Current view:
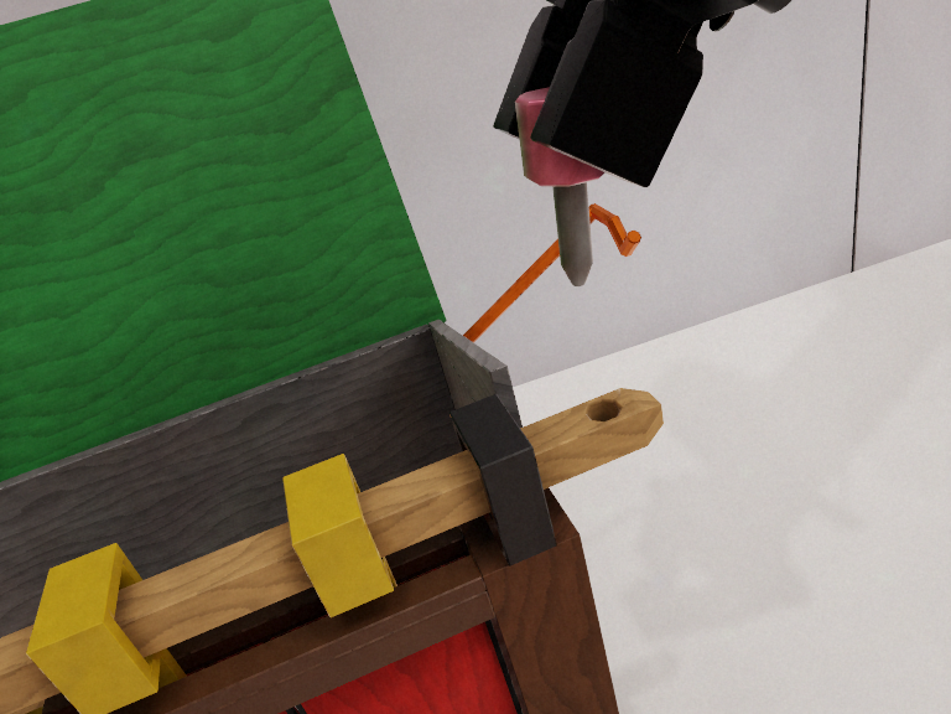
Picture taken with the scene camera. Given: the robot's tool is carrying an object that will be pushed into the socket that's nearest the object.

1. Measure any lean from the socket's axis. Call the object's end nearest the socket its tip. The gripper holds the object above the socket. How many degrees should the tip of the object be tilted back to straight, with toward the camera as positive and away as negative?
-4°
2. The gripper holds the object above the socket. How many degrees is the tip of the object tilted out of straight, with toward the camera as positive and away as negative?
+4°
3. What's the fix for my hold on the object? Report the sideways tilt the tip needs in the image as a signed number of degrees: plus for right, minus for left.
4°
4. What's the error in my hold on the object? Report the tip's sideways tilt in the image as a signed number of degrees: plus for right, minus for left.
-4°
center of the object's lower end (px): (578, 284)
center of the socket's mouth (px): (603, 409)
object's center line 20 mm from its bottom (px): (568, 169)
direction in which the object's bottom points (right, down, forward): [0.15, 0.87, 0.48]
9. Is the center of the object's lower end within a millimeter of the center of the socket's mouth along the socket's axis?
no
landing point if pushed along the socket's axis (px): (600, 408)
